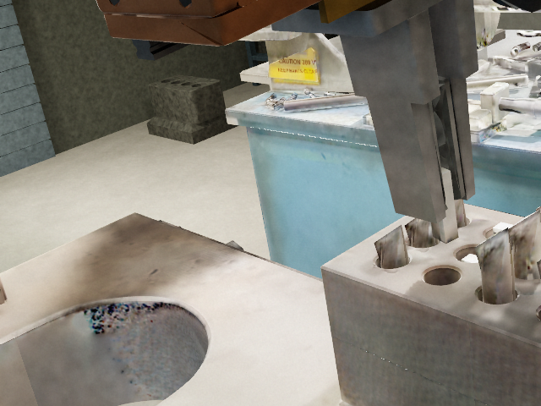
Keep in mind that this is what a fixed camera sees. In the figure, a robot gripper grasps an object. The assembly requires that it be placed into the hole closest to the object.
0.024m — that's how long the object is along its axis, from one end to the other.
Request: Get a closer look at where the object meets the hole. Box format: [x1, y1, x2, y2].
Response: [400, 200, 500, 300]
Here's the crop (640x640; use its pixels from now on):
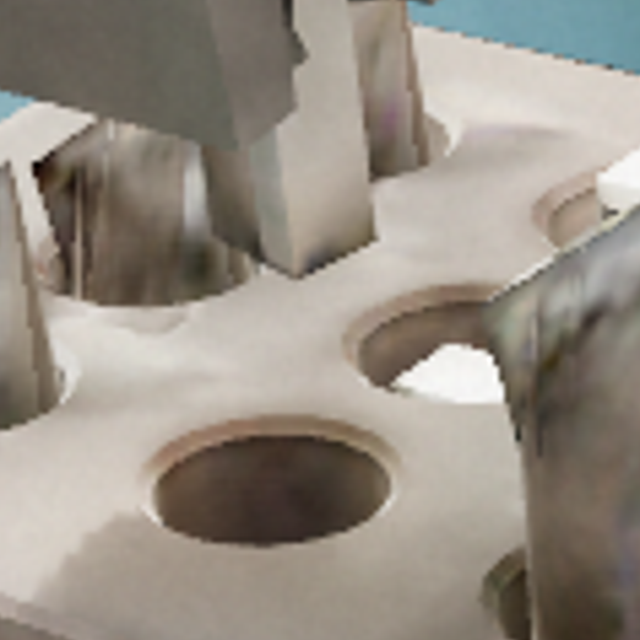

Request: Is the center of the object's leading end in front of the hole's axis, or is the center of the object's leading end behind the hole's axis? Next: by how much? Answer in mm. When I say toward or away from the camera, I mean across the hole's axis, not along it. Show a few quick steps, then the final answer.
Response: Bottom at (289, 243), hole at (269, 480)
Gap along the axis ≈ 12.1 mm
Pushed straight in, it lands at (308, 458)
Its miss has a component of 19.3 px away from the viewer
Scale that way ≈ 9.78 px/mm
Offset = 19.3 / 9.78 = 2.0 mm
Answer: 2.0 mm behind

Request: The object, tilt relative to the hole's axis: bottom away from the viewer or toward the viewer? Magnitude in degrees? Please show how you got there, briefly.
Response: If it were straight, the object would be seen about 63° from end-on
It's seen about 58° from end-on
Its tail end leans 63 - 58 = 5° toward the viewer, so its bottom points away from the viewer
Answer: 5° away

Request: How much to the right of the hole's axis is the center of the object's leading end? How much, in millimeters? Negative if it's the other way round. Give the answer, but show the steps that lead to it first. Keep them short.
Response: Bottom at (289, 243), hole at (269, 480)
Gap along the axis ≈ 12.1 mm
Pushed straight in, it lands at (308, 458)
Its miss has a component of 40.5 px to the right
Scale that way ≈ 20.62 px/mm
Offset = 40.5 / 20.62 = 2.0 mm
Answer: 2.0

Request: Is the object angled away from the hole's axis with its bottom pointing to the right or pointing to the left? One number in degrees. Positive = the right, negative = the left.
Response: 2
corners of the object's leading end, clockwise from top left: (202, 245), (298, 197), (378, 240), (280, 290)
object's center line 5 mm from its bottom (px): (278, 156)
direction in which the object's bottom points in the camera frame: [0.21, 0.86, 0.46]
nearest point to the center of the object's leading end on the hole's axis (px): (250, 264)
